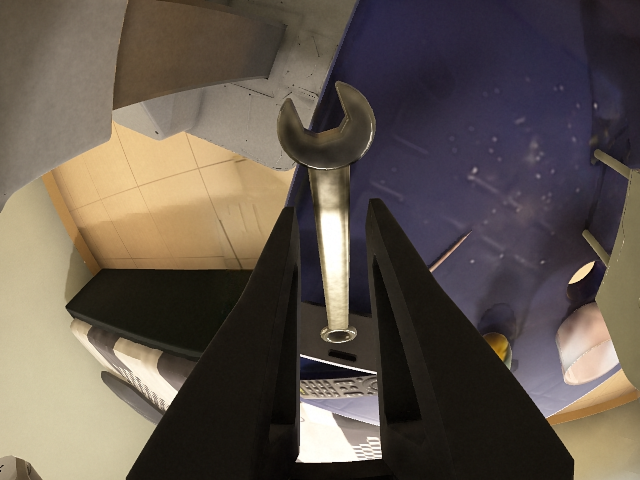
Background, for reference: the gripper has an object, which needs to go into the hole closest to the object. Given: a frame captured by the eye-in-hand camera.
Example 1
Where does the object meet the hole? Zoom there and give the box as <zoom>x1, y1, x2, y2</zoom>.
<zoom>290, 240, 420, 370</zoom>
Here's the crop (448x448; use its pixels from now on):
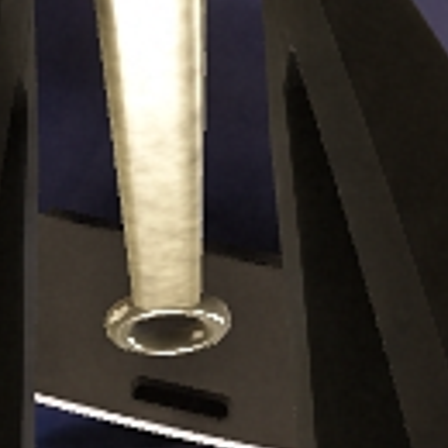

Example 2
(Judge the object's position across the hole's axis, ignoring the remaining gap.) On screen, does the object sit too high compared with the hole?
Yes

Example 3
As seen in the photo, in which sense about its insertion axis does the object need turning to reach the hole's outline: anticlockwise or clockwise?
clockwise

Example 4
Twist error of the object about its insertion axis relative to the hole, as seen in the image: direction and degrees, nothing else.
counterclockwise 17°

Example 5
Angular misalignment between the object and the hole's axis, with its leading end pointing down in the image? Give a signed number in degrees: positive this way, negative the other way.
14

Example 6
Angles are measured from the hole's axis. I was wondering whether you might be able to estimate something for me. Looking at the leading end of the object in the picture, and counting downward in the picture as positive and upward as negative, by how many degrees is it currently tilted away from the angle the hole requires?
+14°

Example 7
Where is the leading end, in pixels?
(169, 347)

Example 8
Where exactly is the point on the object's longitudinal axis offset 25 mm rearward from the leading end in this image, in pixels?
(165, 272)

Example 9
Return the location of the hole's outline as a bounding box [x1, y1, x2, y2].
[129, 376, 232, 418]

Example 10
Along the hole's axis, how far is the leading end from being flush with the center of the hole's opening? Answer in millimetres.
Hard to tell when looking along the axis: roughly 19 to 38 mm. A side view would help.

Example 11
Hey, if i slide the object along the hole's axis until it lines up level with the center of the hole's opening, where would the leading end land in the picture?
(169, 372)
